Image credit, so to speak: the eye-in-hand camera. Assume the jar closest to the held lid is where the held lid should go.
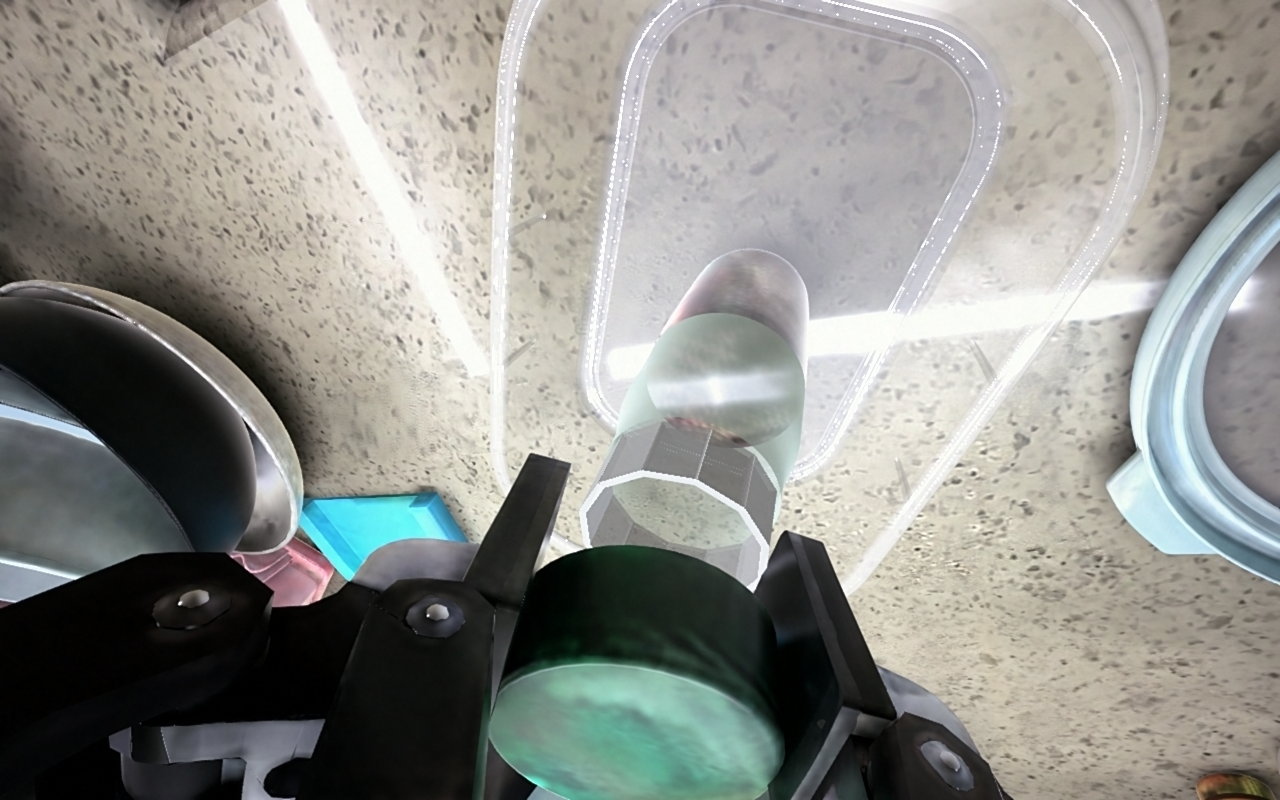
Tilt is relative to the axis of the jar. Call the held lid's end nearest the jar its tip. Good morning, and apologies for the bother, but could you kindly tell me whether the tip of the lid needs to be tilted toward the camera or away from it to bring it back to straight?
Toward
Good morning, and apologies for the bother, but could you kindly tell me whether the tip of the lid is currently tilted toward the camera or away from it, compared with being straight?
Away
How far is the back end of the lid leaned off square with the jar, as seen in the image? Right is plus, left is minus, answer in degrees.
9°
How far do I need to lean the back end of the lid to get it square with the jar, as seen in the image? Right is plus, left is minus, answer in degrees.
-9°
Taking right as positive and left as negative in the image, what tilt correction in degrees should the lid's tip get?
9°
